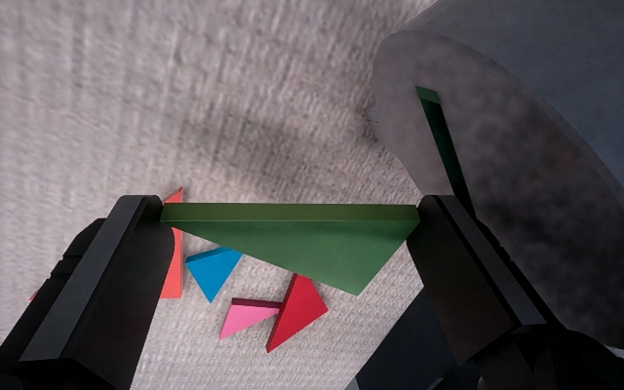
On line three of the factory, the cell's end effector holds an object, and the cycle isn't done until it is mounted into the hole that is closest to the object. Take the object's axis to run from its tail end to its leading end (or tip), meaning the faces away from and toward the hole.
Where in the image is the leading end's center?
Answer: (418,212)

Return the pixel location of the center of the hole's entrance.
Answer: (458,187)

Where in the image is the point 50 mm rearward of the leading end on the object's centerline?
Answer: (292,263)

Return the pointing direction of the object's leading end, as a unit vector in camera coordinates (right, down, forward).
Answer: [0.79, -0.42, -0.45]

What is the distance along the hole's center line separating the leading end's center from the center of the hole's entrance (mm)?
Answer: 13.4 mm

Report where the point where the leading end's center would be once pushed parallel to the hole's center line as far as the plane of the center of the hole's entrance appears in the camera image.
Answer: (458,187)

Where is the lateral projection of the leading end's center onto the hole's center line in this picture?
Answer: (418,211)

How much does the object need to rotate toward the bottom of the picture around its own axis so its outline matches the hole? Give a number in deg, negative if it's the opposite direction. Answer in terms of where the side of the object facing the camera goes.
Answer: -15

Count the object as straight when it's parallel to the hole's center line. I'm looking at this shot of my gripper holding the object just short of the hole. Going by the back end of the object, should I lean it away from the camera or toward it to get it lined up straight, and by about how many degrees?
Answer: Toward the camera, 19°

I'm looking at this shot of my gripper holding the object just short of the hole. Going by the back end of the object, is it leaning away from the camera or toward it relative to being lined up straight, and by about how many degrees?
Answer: Away from the camera, 19°
